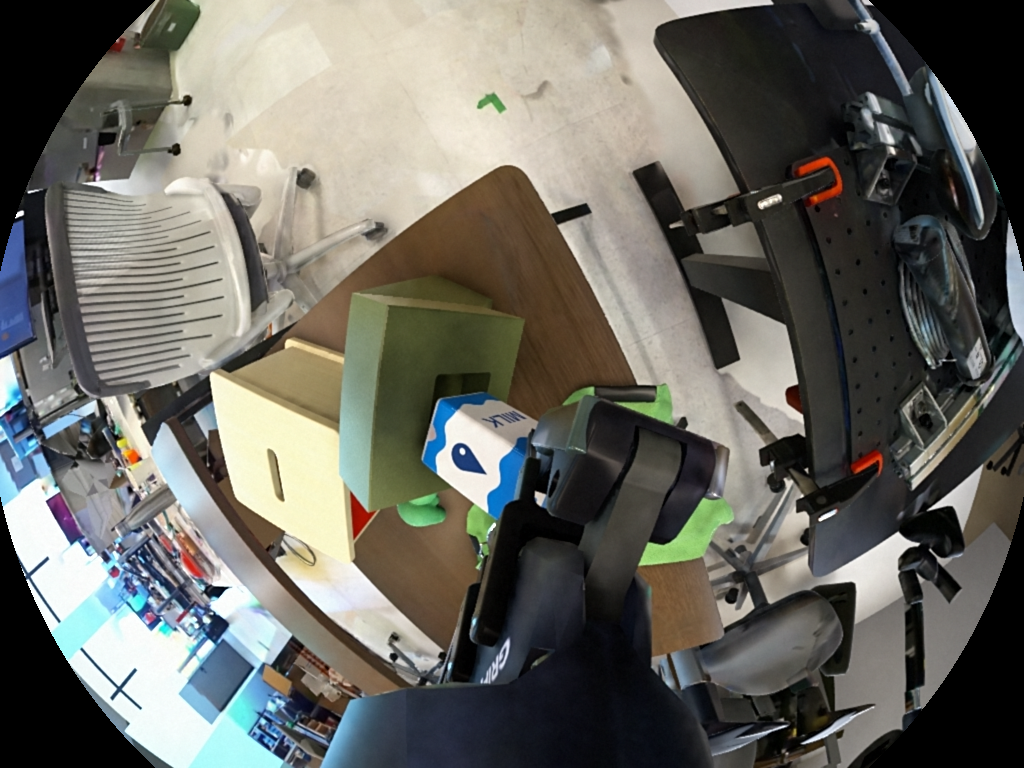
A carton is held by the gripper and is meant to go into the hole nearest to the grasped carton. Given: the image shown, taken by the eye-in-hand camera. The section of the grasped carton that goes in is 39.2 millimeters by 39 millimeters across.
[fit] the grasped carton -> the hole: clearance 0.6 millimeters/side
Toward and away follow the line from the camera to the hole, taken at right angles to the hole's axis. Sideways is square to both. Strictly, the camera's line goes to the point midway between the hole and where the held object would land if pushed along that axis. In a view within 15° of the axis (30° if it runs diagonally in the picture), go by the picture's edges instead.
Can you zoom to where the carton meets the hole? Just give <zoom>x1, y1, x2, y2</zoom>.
<zoom>370, 320, 530, 480</zoom>
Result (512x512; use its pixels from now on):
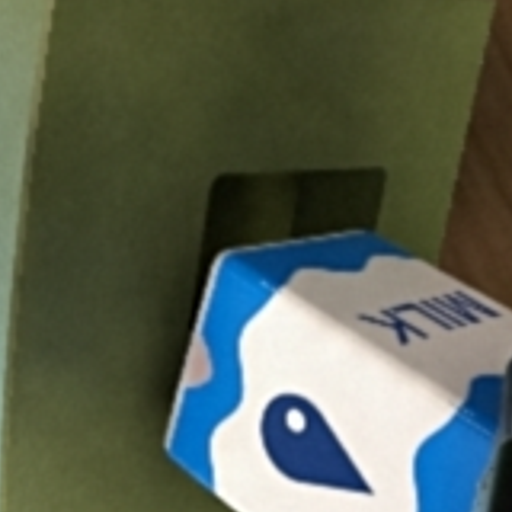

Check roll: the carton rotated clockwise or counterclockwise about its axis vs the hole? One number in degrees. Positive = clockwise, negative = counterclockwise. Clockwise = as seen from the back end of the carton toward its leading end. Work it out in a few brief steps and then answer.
Across its leading end, its midline runs from [234, 426] to [288, 237]
Matched to the hole, that would run from [237, 425] to [285, 237]
So it's rolled about 2° clockwise
Final answer: 2

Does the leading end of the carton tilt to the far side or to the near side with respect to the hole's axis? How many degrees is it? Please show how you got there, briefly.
Leading end at [259, 335]
30 mm back along its center line: [392, 424]
If it were straight, that would be at [378, 413]
The difference has a component of 19.8 px to the far side
At about 3.73 px/mm, that's 19.8 / 3.73 = 5.3 mm
Its back end leans asin(5.3 / 30) = 10° that way, so its leading end points to the near side
Final answer: Near side, 10 deg

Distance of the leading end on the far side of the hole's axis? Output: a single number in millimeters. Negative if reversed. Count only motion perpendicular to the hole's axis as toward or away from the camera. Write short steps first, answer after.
Leading end at [259, 335], hole at [286, 279]
Gap along the axis ≈ 4.5 mm
Pushed straight in, it lands at [244, 325]
Its miss has a component of 11.3 px to the near side
Scale that way ≈ 3.96 px/mm
Offset = 11.3 / 3.96 = 2.9 mm
Final answer: -2.9

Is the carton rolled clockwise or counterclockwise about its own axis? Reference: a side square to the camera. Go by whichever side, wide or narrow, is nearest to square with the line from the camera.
Counterclockwise

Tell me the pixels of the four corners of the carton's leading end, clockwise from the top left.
[207, 249], [357, 227], [302, 404], [156, 451]

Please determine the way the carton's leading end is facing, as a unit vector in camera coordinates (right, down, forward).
[-0.78, -0.41, 0.47]
